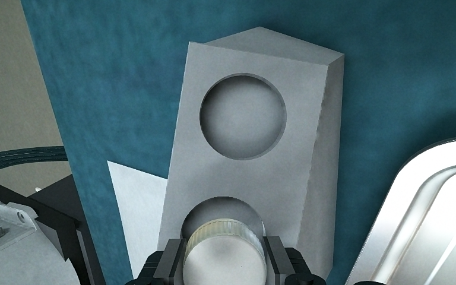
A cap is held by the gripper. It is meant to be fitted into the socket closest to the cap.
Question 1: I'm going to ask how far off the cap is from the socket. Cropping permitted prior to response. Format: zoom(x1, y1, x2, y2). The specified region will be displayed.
zoom(140, 95, 330, 285)
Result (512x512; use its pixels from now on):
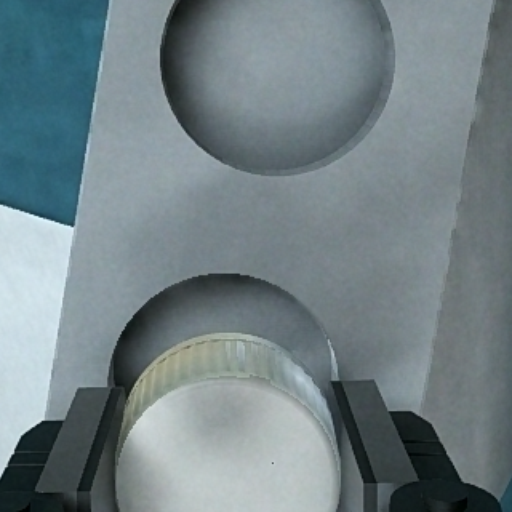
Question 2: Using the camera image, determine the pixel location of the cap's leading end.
(227, 433)
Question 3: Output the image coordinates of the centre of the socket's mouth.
(223, 387)
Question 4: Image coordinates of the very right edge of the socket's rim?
(338, 383)
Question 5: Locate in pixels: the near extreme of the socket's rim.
(219, 273)
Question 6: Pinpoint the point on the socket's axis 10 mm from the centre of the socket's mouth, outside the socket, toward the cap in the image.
(224, 408)
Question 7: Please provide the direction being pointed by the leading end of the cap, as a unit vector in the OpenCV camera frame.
[-0.02, -0.13, 0.99]
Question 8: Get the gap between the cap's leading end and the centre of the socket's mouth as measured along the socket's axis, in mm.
12 mm
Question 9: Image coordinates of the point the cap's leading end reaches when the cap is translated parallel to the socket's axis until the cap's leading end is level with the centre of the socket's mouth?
(226, 406)
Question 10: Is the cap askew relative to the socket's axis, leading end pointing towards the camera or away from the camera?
Towards
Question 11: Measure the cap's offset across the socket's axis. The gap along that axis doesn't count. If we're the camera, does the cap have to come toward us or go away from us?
toward us
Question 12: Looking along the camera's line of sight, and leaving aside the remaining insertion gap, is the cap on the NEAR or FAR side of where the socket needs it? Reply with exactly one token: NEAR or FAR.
FAR
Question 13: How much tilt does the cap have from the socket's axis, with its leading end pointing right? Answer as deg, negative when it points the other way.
+1
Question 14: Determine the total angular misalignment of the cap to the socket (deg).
4 deg
